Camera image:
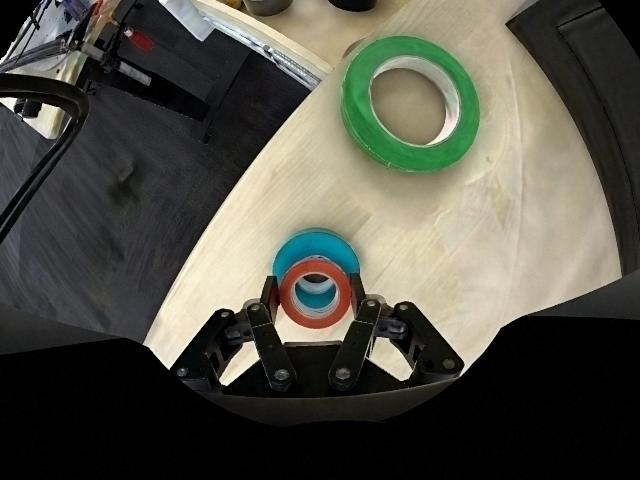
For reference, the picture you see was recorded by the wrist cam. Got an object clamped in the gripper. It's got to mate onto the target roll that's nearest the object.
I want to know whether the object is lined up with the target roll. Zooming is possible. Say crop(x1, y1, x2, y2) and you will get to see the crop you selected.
crop(250, 210, 410, 370)
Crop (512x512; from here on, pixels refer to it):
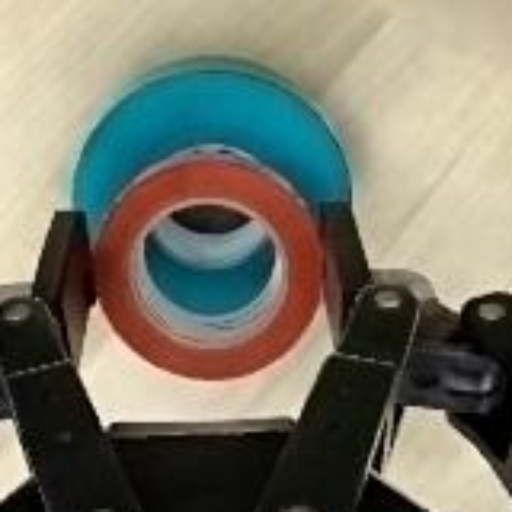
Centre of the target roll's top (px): [211, 209]
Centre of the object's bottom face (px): [209, 253]
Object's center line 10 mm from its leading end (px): [209, 263]
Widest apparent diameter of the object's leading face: 211 px
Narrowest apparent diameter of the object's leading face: 199 px
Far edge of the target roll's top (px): [207, 331]
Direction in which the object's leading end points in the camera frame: [0.00, -0.04, 1.00]
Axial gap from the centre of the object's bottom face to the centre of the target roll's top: 9 mm
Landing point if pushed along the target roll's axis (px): [210, 238]
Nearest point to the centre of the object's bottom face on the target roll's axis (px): [210, 223]
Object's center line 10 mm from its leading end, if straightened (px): [209, 271]
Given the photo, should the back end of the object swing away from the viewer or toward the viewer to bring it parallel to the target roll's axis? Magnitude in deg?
Away, 12°
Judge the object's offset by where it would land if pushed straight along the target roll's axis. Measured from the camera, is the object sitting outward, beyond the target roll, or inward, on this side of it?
Outward
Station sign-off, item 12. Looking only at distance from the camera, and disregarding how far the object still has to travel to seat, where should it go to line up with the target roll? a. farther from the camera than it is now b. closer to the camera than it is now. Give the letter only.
b
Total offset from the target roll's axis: 8 mm
